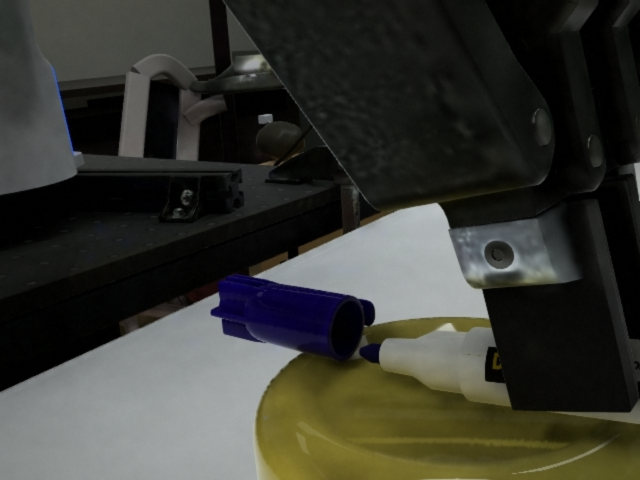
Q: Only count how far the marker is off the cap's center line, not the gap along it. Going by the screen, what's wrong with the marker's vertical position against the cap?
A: It's low
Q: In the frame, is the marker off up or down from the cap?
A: down
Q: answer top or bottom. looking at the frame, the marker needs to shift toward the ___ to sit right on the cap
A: top
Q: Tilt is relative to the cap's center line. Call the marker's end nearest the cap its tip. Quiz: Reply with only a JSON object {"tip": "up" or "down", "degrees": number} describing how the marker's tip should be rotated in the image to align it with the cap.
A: {"tip": "up", "degrees": 5.7}
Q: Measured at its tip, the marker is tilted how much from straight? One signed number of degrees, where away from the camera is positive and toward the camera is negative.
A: +3.4°
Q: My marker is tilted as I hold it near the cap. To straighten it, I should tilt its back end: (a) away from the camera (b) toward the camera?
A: a
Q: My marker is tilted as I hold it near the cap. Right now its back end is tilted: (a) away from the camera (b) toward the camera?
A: b
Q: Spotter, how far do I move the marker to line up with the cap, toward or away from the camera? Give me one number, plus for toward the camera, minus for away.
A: -3.5 mm
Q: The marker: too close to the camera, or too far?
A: Too close
